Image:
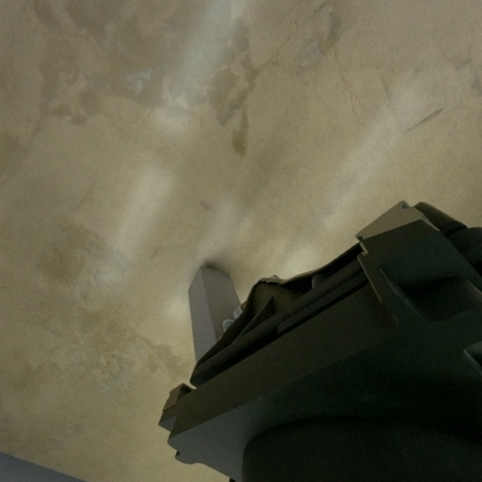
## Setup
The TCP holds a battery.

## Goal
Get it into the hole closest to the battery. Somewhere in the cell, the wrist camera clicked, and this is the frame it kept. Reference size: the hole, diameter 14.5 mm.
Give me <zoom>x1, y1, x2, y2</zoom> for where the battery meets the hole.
<zoom>190, 280, 290, 380</zoom>
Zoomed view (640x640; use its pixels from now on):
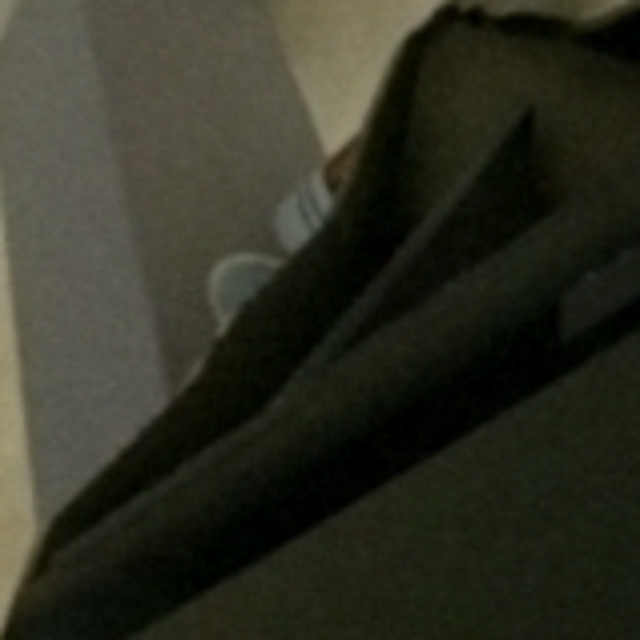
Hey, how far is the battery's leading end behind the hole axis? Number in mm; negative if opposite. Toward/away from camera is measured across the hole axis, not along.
6.6
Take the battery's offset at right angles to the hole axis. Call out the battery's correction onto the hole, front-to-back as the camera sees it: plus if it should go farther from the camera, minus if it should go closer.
-6.6 mm
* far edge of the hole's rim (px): [296, 276]
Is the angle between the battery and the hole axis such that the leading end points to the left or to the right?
left
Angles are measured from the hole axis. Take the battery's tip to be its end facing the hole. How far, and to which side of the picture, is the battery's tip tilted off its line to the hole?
14° to the left
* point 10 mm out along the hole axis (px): [316, 243]
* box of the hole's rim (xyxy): [216, 261, 334, 365]
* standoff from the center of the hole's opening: 4.7 mm
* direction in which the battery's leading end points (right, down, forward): [-0.65, 0.71, 0.27]
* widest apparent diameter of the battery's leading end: 95 px
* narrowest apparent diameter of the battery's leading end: 47 px
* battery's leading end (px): [307, 245]
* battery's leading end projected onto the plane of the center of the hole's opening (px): [289, 275]
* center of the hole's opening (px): [276, 311]
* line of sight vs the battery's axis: 60 degrees
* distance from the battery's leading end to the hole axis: 6.7 mm
